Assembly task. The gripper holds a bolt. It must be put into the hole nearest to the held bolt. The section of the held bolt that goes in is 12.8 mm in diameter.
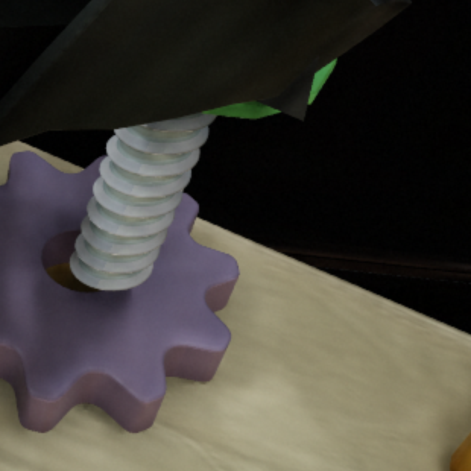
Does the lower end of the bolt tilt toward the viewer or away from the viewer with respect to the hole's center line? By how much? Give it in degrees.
away, 1°
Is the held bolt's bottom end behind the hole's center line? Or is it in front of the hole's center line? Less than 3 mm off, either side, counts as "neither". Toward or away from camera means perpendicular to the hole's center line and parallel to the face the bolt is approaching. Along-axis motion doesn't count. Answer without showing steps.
in front
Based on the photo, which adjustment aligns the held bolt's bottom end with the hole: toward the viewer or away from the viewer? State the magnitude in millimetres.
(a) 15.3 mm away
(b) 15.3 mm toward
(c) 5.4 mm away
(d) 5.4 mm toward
c
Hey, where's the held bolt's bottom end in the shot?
(104, 271)
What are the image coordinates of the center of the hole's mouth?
(82, 259)
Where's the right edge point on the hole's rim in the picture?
(122, 270)
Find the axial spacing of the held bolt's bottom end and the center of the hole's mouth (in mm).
4.6 mm
